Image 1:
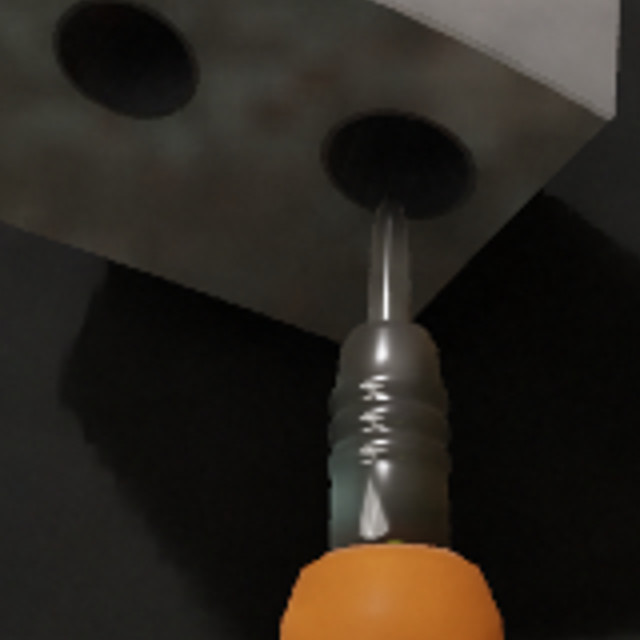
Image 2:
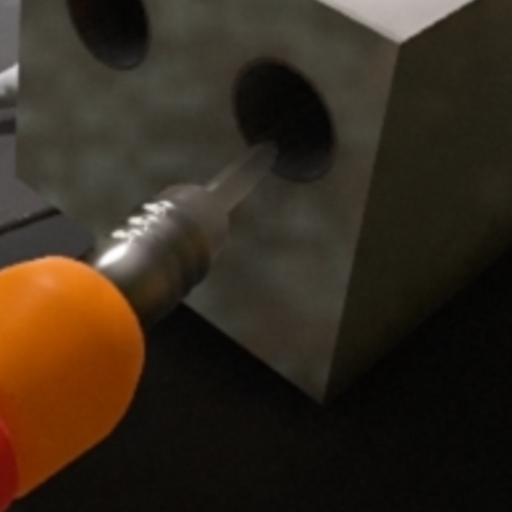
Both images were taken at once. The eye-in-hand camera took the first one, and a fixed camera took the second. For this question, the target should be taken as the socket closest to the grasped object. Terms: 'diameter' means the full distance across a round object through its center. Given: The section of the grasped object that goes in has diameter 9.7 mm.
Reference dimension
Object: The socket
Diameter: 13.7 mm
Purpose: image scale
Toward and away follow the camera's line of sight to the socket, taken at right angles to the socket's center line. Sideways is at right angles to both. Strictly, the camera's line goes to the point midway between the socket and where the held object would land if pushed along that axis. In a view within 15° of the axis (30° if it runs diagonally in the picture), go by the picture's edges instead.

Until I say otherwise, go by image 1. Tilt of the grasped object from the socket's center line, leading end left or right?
left

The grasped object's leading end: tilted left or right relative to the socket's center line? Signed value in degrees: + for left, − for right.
+11.4

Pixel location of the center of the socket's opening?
(397, 168)

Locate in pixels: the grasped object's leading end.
(390, 195)

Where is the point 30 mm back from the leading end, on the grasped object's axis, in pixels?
(389, 497)

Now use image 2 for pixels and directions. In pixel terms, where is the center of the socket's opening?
(282, 120)

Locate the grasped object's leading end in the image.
(274, 144)

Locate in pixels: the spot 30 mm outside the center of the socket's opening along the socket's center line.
(81, 242)

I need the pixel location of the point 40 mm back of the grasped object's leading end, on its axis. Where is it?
(53, 348)

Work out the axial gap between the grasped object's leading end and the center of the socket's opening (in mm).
1.6 mm

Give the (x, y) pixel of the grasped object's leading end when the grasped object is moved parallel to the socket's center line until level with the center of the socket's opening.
(284, 139)

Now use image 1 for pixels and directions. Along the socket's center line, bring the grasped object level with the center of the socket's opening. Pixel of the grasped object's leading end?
(394, 183)

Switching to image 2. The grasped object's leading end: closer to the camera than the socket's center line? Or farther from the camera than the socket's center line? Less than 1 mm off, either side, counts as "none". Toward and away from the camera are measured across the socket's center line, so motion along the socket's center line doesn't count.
farther
